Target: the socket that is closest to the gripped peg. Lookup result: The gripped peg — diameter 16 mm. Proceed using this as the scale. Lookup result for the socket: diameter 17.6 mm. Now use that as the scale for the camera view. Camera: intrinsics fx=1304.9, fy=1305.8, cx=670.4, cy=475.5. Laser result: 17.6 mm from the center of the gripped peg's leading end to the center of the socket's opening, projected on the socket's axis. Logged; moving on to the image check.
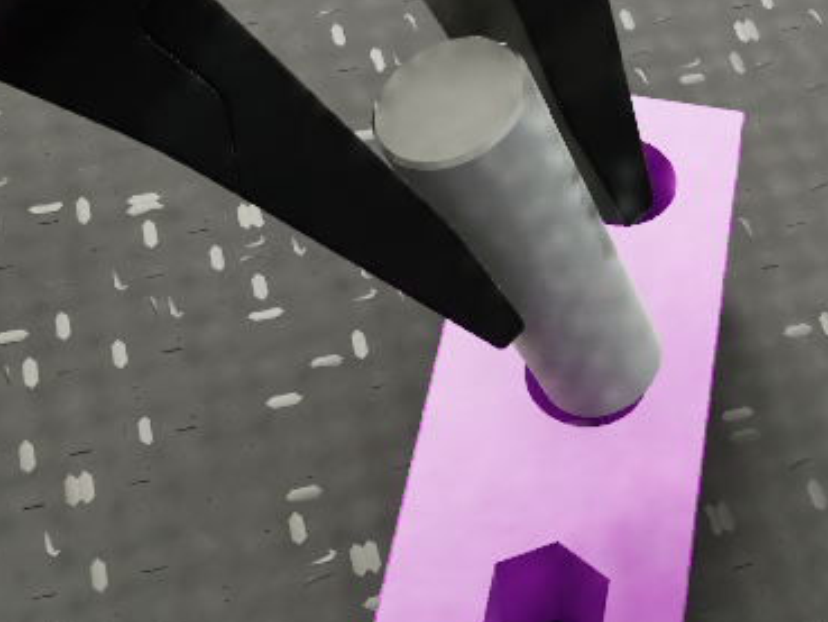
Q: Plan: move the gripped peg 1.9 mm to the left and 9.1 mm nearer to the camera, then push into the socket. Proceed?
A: Not yet. That move goes the wrong way. Swing the gripped peg's upper end 19° to the right, pivoting on its bottom. Move the gripped peg 1.9 mm to the left and 9.1 mm further from the camera. Then push it straight in.
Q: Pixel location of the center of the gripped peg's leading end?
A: x=601, y=363
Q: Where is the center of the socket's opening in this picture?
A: x=586, y=373
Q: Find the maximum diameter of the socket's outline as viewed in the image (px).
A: 124
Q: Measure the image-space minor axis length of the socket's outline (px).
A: 106
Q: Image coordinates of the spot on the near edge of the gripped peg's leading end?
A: x=598, y=418
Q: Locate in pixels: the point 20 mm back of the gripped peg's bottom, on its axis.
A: x=549, y=273
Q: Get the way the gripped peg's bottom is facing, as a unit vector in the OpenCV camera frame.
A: [0.25, 0.43, 0.87]
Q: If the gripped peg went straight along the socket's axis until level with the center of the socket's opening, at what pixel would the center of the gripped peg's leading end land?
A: x=597, y=429
